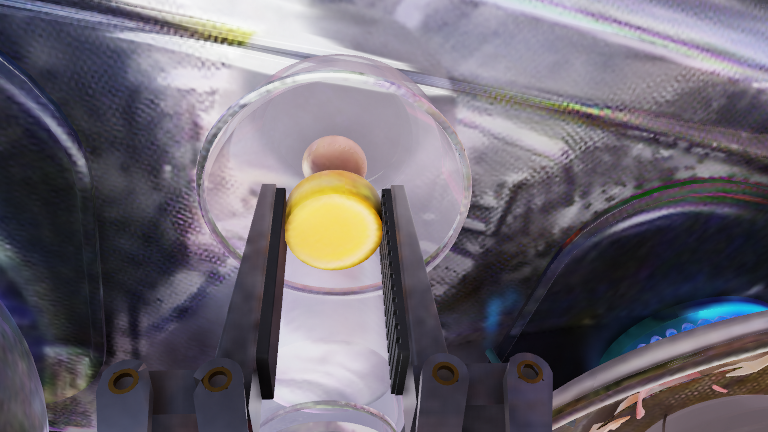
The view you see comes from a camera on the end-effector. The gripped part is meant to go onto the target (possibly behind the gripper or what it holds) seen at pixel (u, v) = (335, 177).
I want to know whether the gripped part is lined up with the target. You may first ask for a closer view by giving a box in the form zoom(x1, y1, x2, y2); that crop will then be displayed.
zoom(270, 120, 400, 250)
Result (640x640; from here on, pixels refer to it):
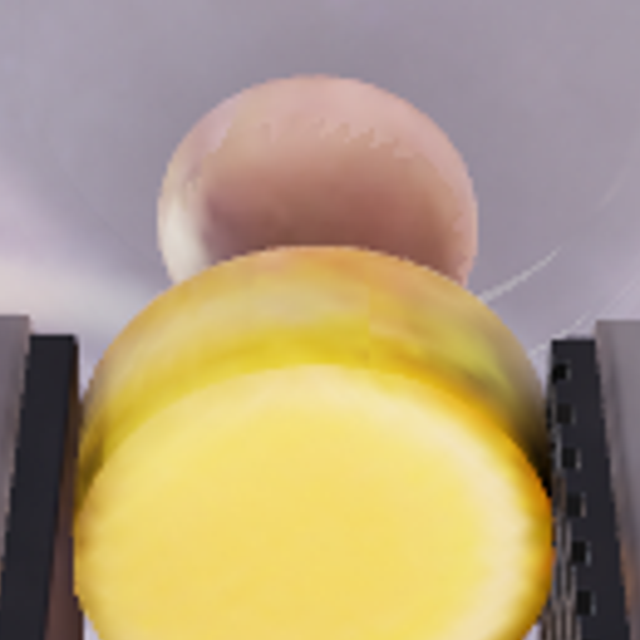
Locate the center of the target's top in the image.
[320, 281]
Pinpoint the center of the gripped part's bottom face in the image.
[315, 436]
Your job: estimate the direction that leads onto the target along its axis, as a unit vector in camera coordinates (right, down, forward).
[-0.05, -0.62, 0.78]
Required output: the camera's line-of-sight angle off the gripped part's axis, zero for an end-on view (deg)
35°
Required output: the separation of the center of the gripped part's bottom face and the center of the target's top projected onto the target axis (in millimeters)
19.4 mm
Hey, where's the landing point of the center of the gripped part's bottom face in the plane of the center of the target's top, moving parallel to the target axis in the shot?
[320, 277]
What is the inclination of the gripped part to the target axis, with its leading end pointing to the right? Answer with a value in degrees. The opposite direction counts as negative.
0
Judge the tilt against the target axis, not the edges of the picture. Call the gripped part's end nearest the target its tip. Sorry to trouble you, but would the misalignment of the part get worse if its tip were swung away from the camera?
Yes
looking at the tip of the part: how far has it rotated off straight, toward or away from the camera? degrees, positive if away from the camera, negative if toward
+3°
